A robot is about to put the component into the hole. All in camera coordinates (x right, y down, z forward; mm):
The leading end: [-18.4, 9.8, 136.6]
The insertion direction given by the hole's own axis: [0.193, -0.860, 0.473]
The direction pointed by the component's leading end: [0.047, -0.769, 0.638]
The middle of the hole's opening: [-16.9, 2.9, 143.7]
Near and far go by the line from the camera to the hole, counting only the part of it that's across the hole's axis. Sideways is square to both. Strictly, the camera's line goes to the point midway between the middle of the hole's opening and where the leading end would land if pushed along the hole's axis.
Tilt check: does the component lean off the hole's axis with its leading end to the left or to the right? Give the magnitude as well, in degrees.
6° left
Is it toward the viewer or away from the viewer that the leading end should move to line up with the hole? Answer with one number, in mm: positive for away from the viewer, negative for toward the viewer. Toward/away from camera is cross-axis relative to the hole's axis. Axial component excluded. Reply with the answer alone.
2.9
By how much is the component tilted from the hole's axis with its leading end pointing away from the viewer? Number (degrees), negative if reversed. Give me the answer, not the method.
12
